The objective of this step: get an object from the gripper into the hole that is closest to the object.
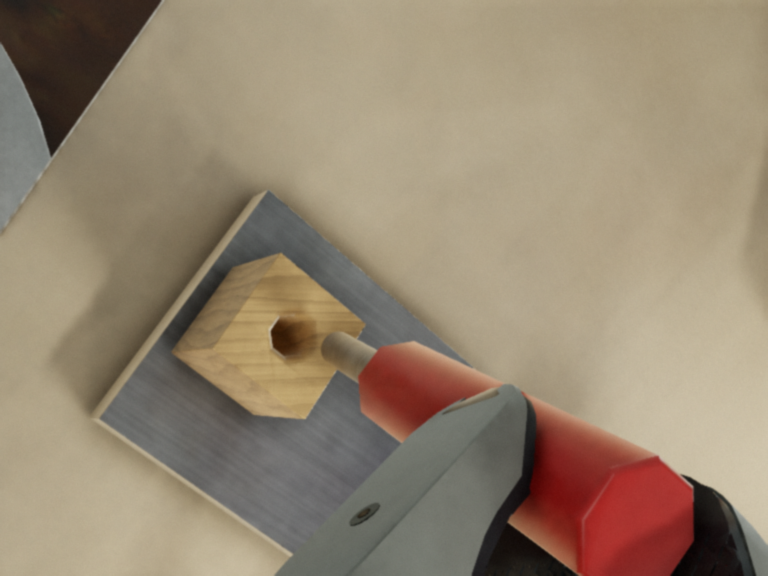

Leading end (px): (336, 348)
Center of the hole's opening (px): (293, 335)
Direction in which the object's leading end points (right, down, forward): [-0.37, -0.13, 0.92]
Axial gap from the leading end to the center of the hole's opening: 8 mm
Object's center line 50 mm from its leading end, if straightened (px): (449, 340)
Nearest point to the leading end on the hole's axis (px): (306, 334)
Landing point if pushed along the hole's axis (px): (322, 349)
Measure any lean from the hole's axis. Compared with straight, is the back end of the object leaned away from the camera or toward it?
Toward the camera
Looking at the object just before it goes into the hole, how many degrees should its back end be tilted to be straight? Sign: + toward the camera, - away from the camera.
-9°
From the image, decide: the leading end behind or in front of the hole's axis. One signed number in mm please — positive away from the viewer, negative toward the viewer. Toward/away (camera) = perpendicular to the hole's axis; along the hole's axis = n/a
8
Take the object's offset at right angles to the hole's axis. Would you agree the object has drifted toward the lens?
No
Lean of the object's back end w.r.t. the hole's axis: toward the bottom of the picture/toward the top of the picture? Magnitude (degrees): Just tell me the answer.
Down, 12°
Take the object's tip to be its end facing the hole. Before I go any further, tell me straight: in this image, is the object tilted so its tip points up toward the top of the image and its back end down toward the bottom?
Yes
